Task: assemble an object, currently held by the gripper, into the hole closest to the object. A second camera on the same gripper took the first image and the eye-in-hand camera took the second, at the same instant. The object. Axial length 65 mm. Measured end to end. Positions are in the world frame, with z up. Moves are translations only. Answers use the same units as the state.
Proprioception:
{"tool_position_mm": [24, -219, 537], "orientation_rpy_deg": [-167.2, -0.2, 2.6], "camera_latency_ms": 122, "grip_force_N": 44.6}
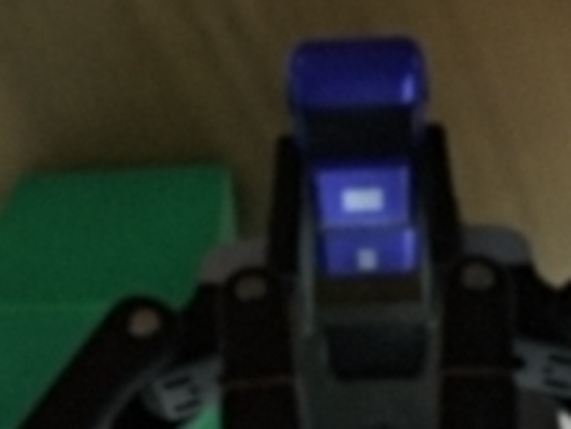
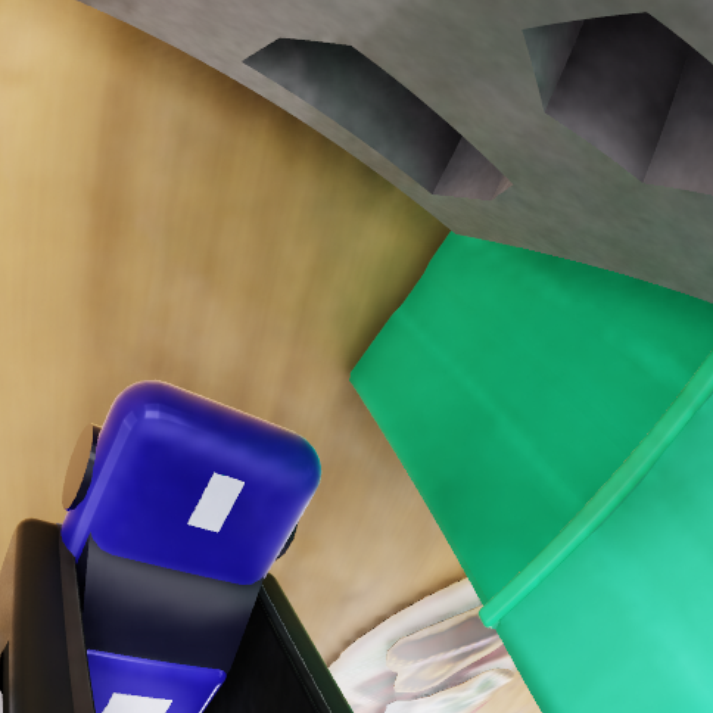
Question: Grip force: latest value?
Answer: 44.6 N
